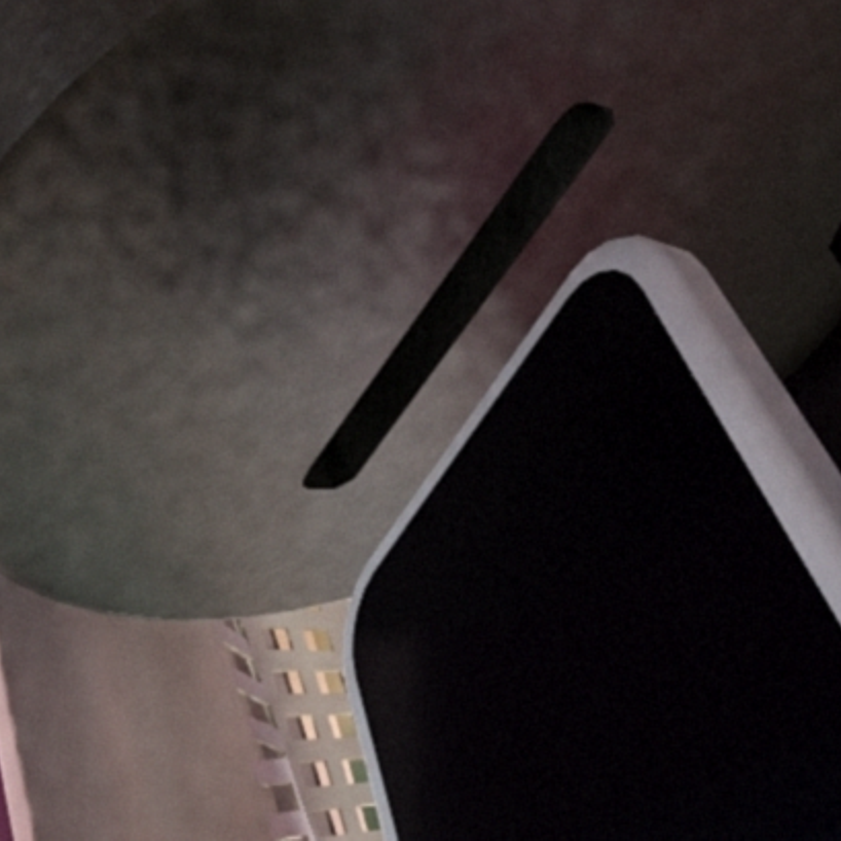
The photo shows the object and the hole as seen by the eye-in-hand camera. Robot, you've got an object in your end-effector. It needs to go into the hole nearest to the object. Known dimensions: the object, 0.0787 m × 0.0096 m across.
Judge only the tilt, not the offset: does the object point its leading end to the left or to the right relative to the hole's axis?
right
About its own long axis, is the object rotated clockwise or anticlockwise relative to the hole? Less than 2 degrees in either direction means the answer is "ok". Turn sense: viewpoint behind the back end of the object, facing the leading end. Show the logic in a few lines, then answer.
Across its leading end, its midline runs from (371, 587) to (616, 242)
Matched to the hole, that would run from (371, 587) to (616, 242)
So it's rolled about 0°
=> ok
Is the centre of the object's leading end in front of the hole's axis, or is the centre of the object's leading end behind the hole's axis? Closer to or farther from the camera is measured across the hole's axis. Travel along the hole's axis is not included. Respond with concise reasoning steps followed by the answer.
Leading end at (485, 426), hole at (448, 312)
Gap along the axis ≈ 23.1 mm
Pushed straight in, it lands at (417, 303)
Its miss has a component of 23.4 px toward the viewer
Scale that way ≈ 4.04 px/mm
Offset = 23.4 / 4.04 = 5.8 mm
=> in front
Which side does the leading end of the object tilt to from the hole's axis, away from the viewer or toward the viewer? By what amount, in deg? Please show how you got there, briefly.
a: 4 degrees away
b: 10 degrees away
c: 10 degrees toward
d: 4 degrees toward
If it were straight, the object would be seen about 59° from end-on
It's seen about 49° from end-on
Its back end leans 59 - 49 = 10° toward the viewer, so its leading end points away from the viewer
=> b
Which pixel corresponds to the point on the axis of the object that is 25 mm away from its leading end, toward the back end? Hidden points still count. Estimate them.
(545, 574)
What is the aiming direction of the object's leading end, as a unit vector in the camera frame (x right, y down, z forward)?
[-0.29, -0.57, 0.76]
